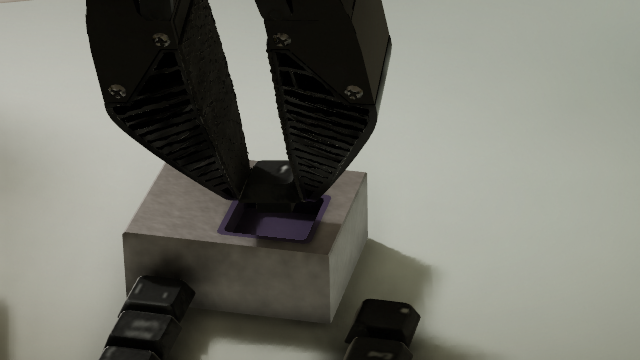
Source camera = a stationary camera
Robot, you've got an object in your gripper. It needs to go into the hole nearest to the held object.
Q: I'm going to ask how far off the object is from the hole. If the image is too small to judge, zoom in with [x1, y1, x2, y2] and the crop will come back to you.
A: [180, 120, 380, 320]
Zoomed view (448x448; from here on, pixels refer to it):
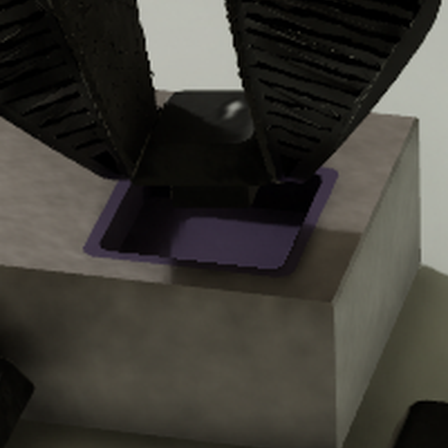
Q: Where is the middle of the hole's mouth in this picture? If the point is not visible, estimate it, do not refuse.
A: (212,211)
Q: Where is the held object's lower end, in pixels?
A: (219,188)
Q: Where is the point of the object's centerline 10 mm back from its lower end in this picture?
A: (210,117)
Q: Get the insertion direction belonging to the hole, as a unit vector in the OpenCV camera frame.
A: [0.02, 0.86, 0.51]
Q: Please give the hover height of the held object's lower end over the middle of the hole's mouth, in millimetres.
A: 5.5 mm
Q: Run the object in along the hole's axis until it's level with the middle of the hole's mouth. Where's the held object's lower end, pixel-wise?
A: (220,225)
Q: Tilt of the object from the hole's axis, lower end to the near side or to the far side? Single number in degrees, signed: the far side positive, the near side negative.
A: -2
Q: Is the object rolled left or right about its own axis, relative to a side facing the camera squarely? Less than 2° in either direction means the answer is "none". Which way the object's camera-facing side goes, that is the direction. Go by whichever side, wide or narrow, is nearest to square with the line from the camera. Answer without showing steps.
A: Left
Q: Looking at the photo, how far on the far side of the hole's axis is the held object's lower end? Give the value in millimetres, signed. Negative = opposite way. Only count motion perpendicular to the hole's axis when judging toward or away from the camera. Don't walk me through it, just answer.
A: -3.5
